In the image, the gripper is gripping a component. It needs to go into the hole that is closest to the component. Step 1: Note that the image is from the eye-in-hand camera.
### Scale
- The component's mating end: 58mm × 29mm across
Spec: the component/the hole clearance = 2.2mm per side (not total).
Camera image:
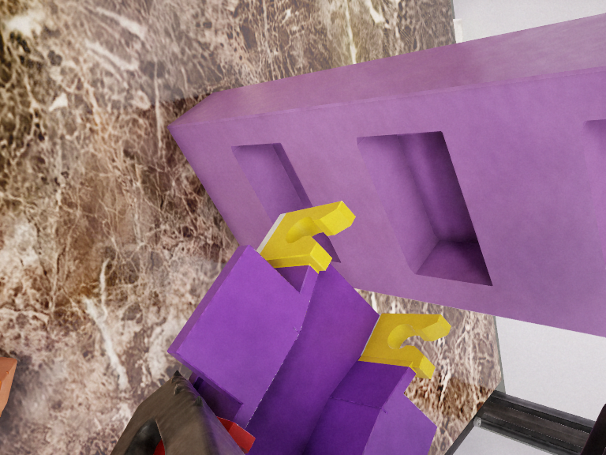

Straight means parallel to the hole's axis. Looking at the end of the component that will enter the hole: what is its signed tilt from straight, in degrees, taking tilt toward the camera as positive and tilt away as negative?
3°
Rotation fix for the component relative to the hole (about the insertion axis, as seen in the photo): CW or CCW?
CW
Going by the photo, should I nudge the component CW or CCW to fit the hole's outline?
Nudge it 11° CW.
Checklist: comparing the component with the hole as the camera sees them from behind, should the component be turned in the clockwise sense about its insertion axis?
Yes
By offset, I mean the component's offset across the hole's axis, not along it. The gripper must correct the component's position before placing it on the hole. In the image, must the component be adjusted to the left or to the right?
To the right
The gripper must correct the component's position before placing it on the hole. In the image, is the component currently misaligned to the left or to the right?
To the left
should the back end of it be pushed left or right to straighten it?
left
